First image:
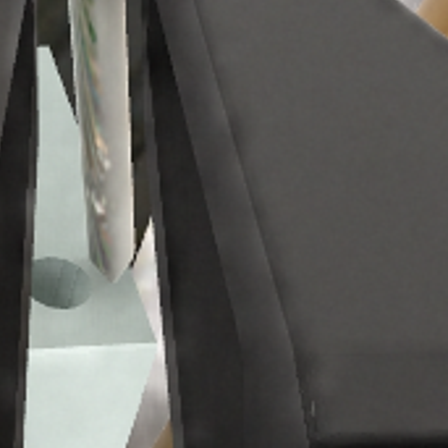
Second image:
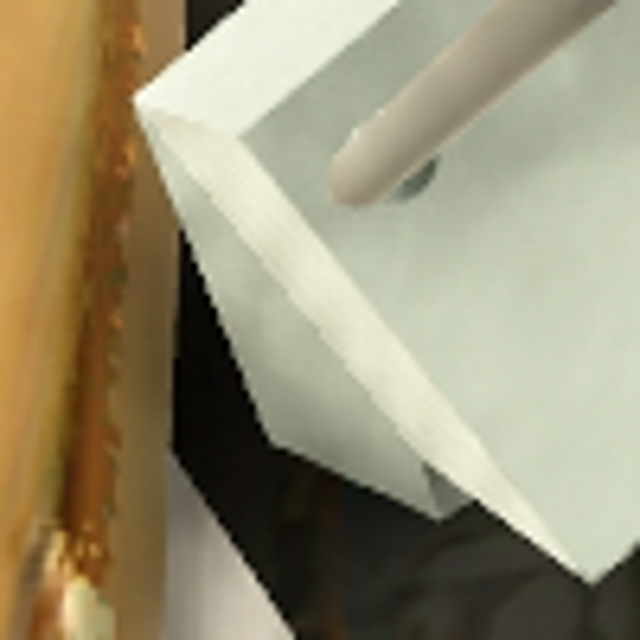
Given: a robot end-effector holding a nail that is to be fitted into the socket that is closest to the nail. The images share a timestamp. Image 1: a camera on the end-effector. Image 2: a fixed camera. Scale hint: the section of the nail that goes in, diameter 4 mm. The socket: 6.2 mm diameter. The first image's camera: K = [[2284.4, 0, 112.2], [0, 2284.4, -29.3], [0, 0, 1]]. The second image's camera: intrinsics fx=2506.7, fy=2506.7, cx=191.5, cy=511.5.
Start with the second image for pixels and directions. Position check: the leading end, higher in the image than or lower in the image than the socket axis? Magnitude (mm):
2.7 mm lower

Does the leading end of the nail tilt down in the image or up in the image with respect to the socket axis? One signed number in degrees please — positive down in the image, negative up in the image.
20

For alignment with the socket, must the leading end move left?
no

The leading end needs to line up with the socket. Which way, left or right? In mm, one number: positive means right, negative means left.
4.0

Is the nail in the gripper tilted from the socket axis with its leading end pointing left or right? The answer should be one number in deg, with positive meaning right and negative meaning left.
-6
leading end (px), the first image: (112, 279)
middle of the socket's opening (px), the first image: (57, 282)
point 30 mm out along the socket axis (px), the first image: (132, 13)
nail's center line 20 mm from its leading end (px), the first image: (105, 155)
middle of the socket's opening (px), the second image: (393, 155)
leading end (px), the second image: (333, 198)
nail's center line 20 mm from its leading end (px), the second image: (441, 103)
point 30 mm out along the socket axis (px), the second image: (530, 195)
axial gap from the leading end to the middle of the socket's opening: 0.6 mm
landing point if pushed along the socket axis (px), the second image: (331, 198)
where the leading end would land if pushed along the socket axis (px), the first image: (111, 283)

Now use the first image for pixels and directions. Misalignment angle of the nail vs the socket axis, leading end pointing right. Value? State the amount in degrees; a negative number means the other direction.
10

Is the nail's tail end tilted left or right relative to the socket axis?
left
